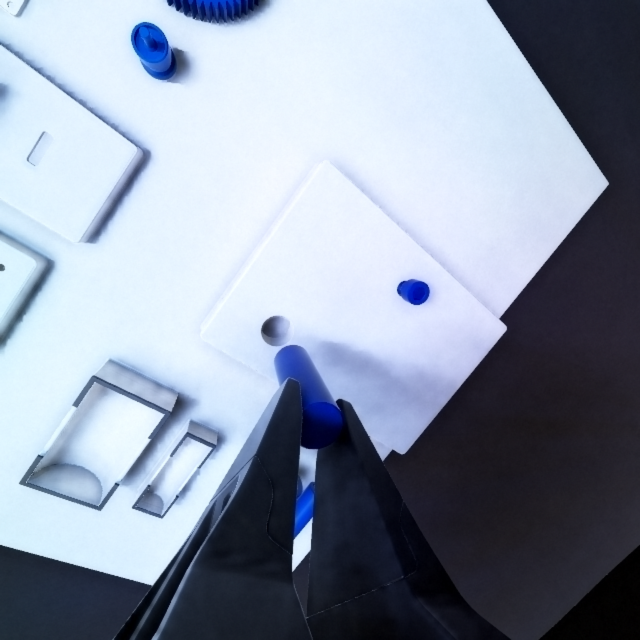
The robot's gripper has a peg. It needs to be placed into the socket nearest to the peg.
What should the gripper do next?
Shift the peg 1.7 mm left and 4.6 mm towards the camera. Then slide it straight in.
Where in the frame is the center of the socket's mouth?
(277, 331)
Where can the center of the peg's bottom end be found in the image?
(291, 361)
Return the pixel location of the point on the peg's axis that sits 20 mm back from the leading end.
(300, 382)
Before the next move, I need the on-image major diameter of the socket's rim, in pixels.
33 px
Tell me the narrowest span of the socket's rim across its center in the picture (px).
30 px
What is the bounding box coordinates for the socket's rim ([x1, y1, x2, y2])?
[261, 315, 293, 346]
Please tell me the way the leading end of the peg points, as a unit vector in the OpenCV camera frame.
[-0.24, -0.27, 0.93]
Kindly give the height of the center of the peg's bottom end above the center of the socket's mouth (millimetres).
31.2 mm
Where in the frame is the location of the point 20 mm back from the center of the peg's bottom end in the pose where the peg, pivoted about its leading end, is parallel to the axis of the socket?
(299, 382)
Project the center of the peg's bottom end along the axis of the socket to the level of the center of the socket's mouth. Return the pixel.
(283, 337)
